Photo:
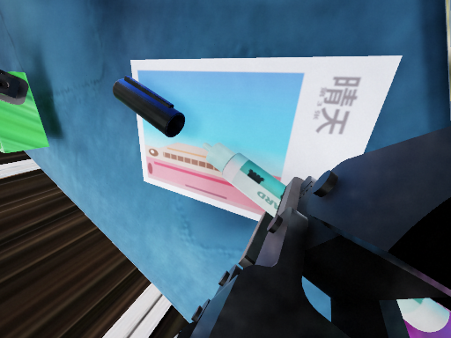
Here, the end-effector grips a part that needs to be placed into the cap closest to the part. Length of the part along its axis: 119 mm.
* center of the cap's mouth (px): x=175, y=125
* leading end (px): x=203, y=143
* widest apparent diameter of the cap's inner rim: 24 px
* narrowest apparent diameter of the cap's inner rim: 14 px
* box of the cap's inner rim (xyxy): [166, 114, 184, 136]
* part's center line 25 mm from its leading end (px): x=238, y=170
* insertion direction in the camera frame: [-0.80, -0.56, 0.21]
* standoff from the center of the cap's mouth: 20 mm
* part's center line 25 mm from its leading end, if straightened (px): x=239, y=168
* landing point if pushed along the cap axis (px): x=176, y=125
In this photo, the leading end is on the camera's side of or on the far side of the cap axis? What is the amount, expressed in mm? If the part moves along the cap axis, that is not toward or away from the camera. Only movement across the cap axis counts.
0 mm
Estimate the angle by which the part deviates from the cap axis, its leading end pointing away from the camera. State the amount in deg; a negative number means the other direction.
2
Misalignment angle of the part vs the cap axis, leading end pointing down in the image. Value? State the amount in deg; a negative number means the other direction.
-2
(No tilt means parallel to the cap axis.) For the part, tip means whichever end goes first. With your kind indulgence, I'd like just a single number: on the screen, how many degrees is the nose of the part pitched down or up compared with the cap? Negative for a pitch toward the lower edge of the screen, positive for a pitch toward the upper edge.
+2°
